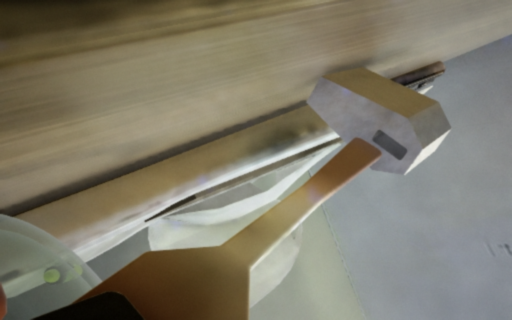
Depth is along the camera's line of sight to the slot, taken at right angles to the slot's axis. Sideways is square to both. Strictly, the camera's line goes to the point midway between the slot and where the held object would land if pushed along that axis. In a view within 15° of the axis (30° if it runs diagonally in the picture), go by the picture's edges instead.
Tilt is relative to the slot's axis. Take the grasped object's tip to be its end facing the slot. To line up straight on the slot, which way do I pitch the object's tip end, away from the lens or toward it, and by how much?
Toward the lens, 3°

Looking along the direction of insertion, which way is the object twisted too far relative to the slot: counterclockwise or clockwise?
counterclockwise

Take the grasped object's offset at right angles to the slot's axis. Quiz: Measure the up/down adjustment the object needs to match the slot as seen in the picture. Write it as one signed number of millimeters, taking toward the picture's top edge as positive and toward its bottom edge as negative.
-3.3 mm

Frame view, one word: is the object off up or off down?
up

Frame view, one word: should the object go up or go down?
down

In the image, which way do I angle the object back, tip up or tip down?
Tip down

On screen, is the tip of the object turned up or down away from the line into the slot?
up

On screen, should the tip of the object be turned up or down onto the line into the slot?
down
